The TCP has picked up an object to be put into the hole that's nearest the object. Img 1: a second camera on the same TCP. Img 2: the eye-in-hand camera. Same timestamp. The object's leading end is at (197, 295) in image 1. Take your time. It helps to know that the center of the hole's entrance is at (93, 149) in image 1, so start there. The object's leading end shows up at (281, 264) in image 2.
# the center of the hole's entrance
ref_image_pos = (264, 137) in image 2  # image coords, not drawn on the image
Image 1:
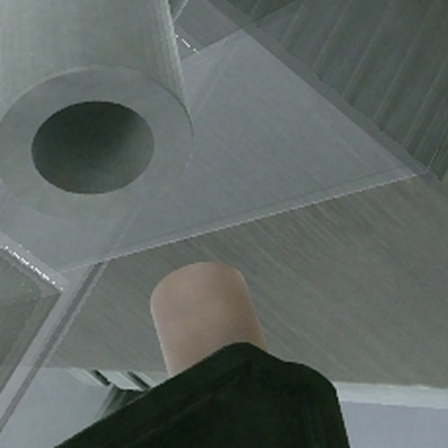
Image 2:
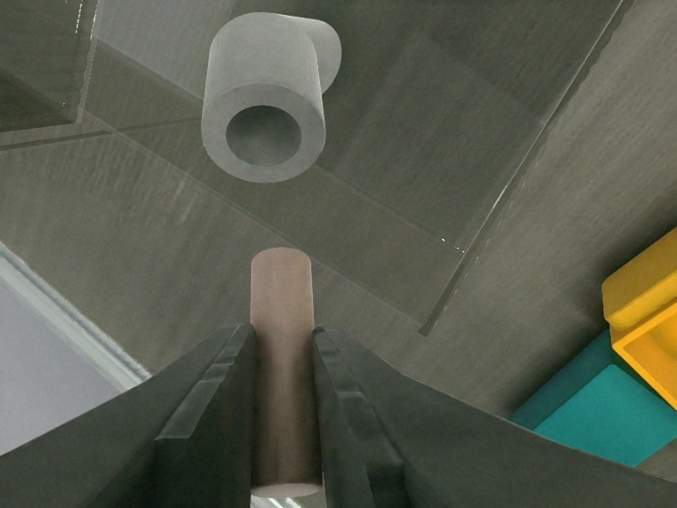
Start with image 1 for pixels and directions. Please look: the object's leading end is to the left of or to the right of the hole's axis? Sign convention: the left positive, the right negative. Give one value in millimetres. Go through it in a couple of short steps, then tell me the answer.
Leading end at (197, 295), hole at (93, 149)
Gap along the axis ≈ 28.6 mm
Pushed straight in, it lands at (171, 145)
Its miss has a component of 77.9 px to the right
Scale that way ≈ 7.25 px/mm
Offset = 77.9 / 7.25 = 10.7 mm
Answer: -10.7

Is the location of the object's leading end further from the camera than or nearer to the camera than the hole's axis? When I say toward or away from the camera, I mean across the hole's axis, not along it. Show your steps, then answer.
Image 1: leading end at (197, 295), hole at (93, 149)
Image 2: leading end at (281, 264), hole at (264, 137)
Let g be the gap along the axis, d the offset away from image 1's camera, and s the offset to the right in image 1
s ≈ 10.7 mm
In image 1 it looks 19.5 mm out along the axis: 0.66 g + 0.75 d - 0.03 s = 19.5
In image 2 it looks 3.5 mm across the axis (right is positive): -0.9 d + 0.44 s = 3.5
Solving: g = 28.5 mm, d = 1.3 mm
Answer: Further

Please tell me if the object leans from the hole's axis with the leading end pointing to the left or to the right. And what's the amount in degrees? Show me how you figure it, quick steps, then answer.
Leading end at (197, 295)
10 mm back along its center line: (217, 357)
If it were straight, that would be at (208, 356)
The difference has a component of 8.4 px to the right
At about 8.38 px/mm, that's 8.4 / 8.38 = 1.0 mm
Its rear end leans asin(1.0 / 10) = 6° that way, so its leading end points to the left
Answer: Left, 6 degrees
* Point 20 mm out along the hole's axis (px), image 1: (105, 251)
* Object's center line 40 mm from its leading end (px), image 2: (285, 465)
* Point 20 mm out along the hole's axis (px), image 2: (264, 198)
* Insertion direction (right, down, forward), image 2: [-0.09, -0.76, 0.64]
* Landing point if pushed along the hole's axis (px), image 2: (278, 172)
